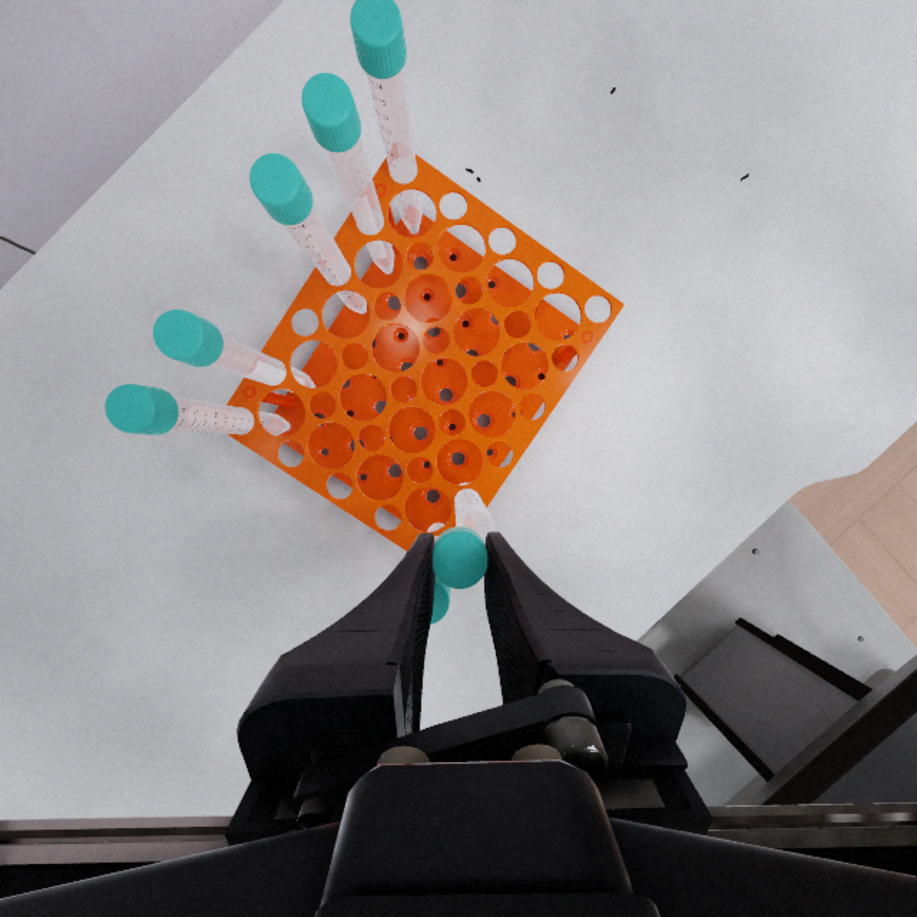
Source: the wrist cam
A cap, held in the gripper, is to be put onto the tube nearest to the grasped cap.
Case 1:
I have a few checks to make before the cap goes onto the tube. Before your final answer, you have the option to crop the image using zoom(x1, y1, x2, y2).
zoom(390, 490, 540, 640)
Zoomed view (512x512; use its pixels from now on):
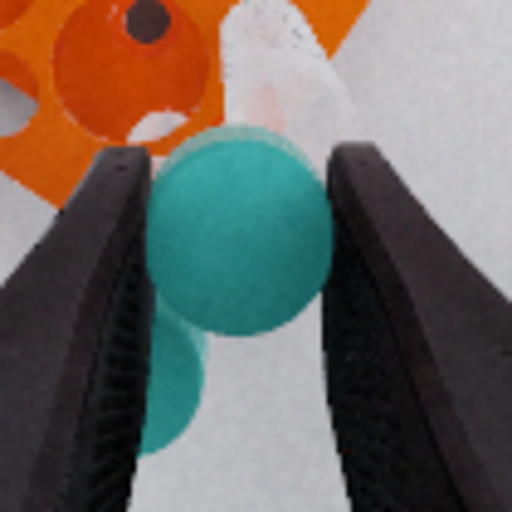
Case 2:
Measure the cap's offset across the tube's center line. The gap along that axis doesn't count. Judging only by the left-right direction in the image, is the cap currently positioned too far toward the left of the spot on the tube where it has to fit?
Yes
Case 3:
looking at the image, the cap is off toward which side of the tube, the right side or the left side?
the left side
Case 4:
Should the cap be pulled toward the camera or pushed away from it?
pulled
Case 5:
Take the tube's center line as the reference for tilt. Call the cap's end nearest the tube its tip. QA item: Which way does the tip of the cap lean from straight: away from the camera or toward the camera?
The tip leans 9.1° away from the camera.
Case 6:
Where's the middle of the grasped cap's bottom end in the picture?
(237, 217)
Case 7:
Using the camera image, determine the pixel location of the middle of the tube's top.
(293, 134)
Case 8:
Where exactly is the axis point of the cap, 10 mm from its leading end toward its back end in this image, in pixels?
(238, 237)
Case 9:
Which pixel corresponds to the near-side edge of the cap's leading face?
(223, 124)
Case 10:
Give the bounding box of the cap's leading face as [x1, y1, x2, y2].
[145, 123, 329, 313]
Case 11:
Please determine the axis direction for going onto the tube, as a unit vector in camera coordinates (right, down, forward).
[-0.02, -0.05, 1.00]
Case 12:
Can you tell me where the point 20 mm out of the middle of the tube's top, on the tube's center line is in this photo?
(307, 189)
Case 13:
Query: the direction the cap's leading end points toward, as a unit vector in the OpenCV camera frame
[-0.01, 0.11, 0.99]
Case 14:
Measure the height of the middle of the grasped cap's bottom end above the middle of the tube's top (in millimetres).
10.7
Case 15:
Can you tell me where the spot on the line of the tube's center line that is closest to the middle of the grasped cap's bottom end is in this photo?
(300, 161)
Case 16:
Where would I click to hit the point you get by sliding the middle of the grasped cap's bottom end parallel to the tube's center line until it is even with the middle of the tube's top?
(235, 186)
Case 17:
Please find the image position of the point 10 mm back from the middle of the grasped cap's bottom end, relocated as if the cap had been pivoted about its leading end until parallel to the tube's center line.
(239, 253)
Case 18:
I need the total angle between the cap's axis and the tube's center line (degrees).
9.1
